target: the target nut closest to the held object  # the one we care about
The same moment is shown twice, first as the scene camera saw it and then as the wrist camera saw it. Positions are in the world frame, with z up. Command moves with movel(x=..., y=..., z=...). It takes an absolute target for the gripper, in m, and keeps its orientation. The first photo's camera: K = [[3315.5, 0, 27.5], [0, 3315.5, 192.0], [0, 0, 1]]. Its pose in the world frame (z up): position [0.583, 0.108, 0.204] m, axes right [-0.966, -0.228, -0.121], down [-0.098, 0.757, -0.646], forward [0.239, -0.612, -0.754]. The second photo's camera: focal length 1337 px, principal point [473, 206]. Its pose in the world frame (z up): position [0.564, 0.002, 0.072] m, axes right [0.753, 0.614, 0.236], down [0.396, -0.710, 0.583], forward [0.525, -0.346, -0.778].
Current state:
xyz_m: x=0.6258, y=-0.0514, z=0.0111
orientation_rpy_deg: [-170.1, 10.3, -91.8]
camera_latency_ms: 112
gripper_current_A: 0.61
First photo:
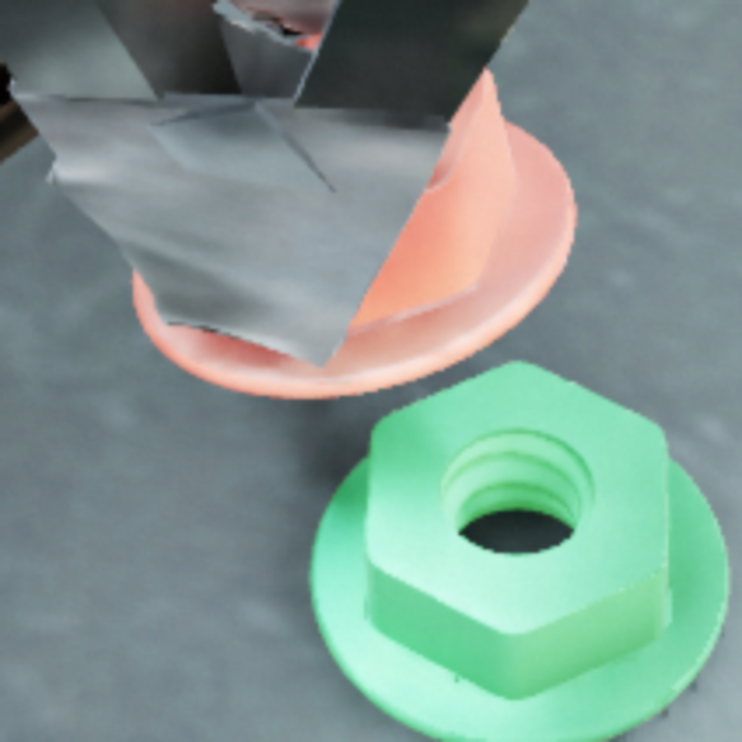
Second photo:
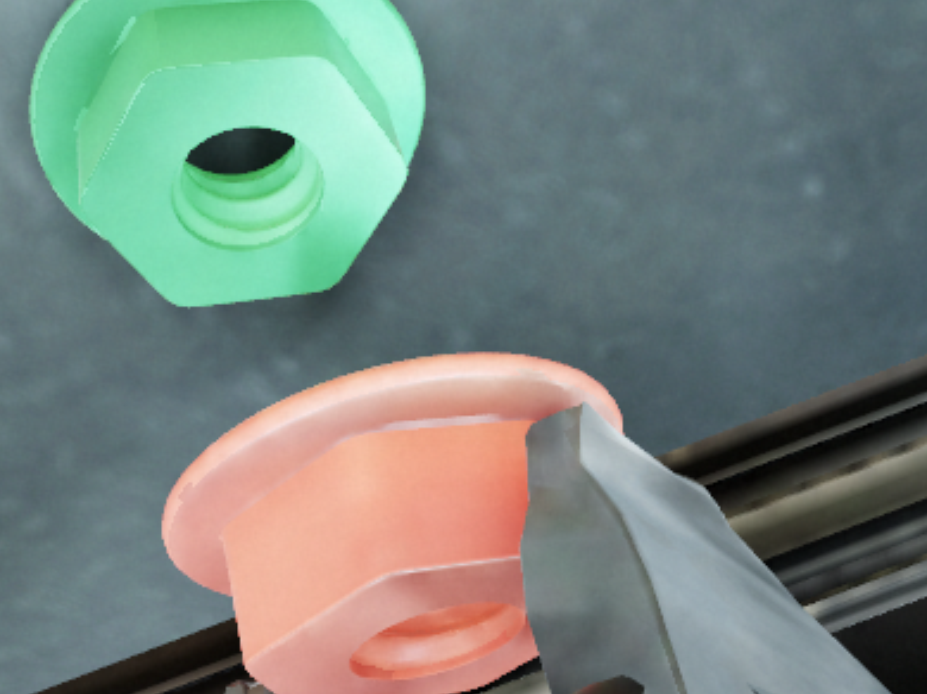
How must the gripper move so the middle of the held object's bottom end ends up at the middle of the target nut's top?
movel(x=0.6131, y=-0.0475, z=-0.0120)
